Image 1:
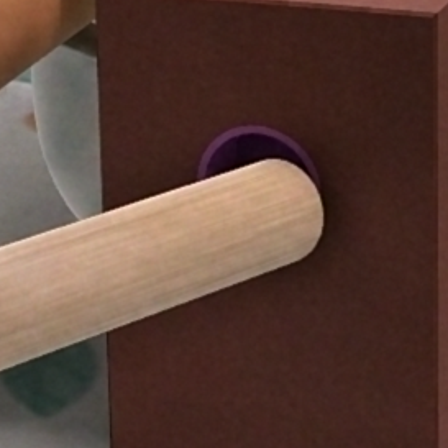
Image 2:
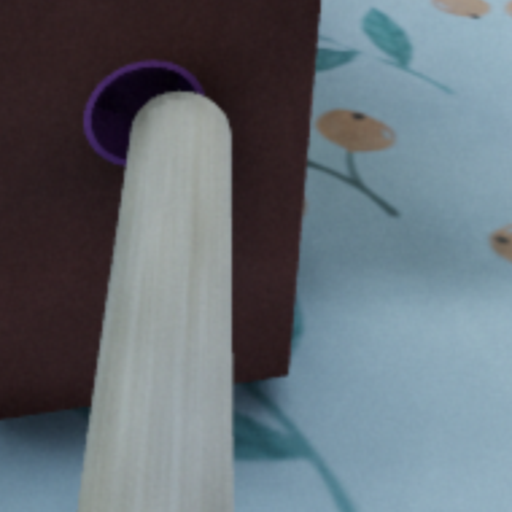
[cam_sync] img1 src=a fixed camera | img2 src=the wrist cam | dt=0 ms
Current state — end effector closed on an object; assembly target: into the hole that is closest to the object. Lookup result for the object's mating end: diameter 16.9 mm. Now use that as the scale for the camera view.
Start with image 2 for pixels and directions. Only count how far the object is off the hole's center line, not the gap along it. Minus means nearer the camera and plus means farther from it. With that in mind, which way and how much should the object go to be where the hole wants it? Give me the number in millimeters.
-3.3 mm
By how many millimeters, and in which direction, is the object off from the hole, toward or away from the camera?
3.3 mm away from the camera
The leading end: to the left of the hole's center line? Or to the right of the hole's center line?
Right
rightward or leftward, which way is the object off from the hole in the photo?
rightward
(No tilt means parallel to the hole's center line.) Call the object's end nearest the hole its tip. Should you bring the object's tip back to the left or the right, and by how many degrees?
The left, 11°
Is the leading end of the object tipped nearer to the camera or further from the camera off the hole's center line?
Further
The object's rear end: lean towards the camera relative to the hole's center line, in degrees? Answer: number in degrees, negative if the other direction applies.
10
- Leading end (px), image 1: [281, 210]
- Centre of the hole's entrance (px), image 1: [258, 188]
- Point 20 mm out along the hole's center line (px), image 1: [216, 228]
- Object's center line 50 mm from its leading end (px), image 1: [100, 274]
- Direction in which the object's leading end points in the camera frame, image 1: [0.58, -0.20, 0.79]
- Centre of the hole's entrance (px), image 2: [145, 114]
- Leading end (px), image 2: [181, 134]
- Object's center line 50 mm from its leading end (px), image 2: [169, 322]
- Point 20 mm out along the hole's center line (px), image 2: [168, 186]
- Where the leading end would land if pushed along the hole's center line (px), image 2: [176, 120]
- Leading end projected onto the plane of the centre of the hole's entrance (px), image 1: [290, 201]
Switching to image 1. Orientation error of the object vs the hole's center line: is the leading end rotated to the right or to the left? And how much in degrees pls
Right, 14°
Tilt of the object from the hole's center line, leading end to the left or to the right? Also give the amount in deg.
Right, 14°
